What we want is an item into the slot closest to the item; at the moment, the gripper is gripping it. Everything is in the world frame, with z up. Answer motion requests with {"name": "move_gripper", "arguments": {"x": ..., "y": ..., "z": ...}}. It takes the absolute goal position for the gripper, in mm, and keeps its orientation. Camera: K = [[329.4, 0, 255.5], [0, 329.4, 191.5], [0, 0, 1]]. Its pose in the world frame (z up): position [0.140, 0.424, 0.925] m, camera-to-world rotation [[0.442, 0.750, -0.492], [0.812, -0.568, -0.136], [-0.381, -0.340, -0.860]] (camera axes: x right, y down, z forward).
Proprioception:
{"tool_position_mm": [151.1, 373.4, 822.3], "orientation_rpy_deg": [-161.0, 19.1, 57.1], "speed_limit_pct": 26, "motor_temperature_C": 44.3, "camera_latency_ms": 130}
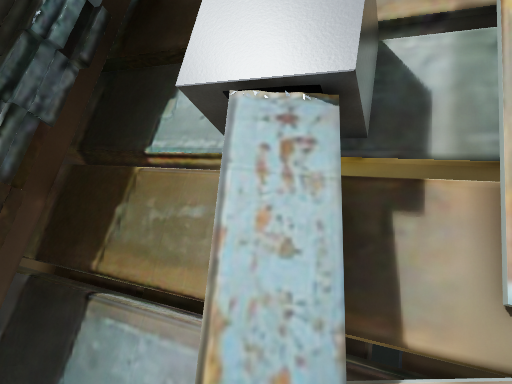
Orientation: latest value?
[-161.0, 19.1, 57.1]
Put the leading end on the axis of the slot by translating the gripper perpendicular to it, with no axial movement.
{"name": "move_gripper", "arguments": {"x": 146.1, "y": 367.6, "z": 818.7}}
